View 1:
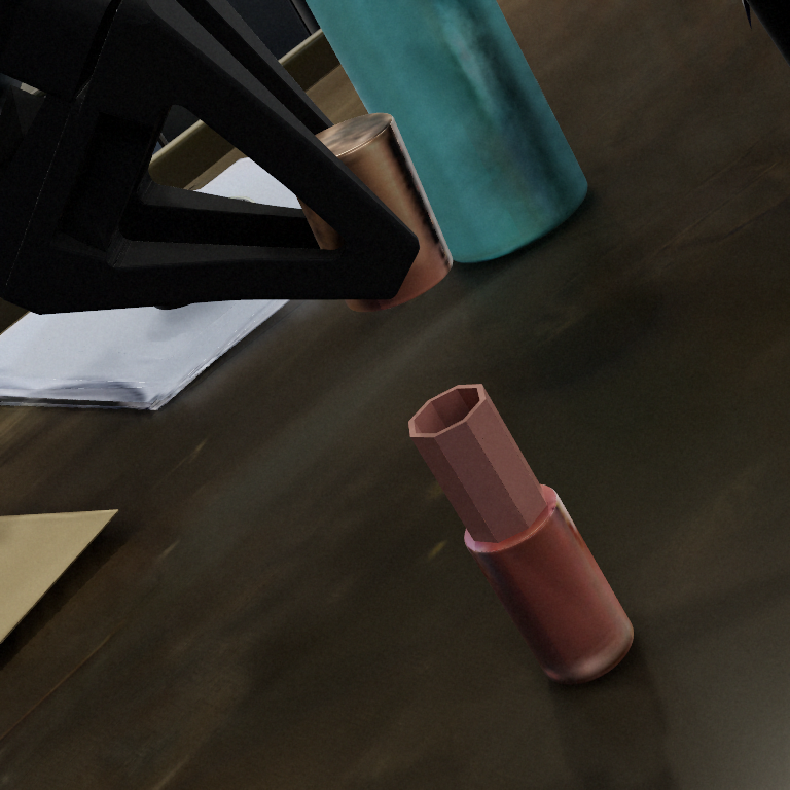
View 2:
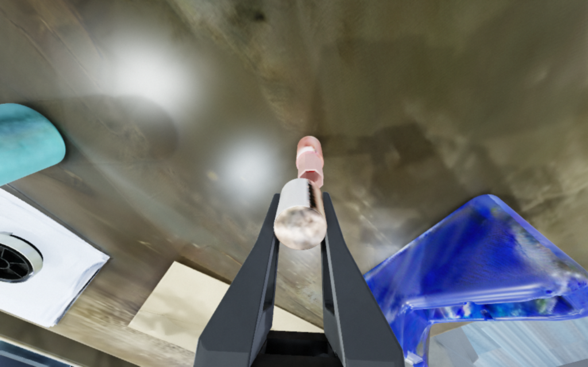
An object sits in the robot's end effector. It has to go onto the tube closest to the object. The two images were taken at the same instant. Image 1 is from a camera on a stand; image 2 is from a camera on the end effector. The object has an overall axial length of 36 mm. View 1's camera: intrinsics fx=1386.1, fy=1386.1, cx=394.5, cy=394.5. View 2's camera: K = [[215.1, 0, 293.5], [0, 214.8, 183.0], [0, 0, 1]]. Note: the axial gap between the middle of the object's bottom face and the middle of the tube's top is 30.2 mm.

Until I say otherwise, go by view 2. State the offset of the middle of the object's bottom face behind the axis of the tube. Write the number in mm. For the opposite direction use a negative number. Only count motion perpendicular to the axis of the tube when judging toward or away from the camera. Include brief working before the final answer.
View 2: leading end at [301, 196], tube at [310, 180]
View 1: leading end at [400, 282], tube at [446, 410]
Let g be the gap along the axis, d the offset away from view 2's camera, and s the offset to the right in view 2
s ≈ -6.6 mm
In view 2 it looks 10.0 mm out along the axis: 0.47 g + 0.88 d + 0.04 s = 10.0
In view 1 it looks 29.9 mm out along the axis: 0.91 g + 0.07 d - 0.41 s = 29.9
Solving: g = 30.2 mm, d = -4.5 mm
Answer: -4.5

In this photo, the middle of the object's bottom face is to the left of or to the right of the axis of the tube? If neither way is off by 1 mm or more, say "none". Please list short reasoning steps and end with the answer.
Leading end at [301, 196], tube at [310, 180]
Gap along the axis ≈ 30.2 mm
Pushed straight on, it lands at [301, 175]
Its miss has a component of 8.7 px to the left
Scale that way ≈ 1.31 px/mm
Offset = 8.7 / 1.31 = 6.6 mm
Answer: Left

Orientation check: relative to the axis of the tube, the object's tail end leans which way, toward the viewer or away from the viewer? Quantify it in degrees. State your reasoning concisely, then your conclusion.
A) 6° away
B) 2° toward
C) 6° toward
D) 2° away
If it were straight, the object would be seen about 32° from end-on
It's seen about 26° from end-on
Its tail end leans 32 - 26 = 6° toward the viewer, so its leading end points away from the viewer
Answer: C
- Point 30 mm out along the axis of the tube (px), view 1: [383, 303]
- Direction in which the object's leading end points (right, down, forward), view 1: [0.38, 0.82, 0.42]
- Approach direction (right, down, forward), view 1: [0.48, 0.79, 0.39]
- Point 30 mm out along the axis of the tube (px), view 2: [311, 202]
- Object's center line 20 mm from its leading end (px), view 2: [300, 212]
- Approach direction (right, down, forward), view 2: [0.05, -0.48, 0.87]
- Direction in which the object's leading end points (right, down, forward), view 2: [0.04, -0.39, 0.92]
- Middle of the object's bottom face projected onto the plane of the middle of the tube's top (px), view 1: [462, 389]

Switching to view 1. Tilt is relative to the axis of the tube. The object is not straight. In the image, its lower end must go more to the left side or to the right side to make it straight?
right
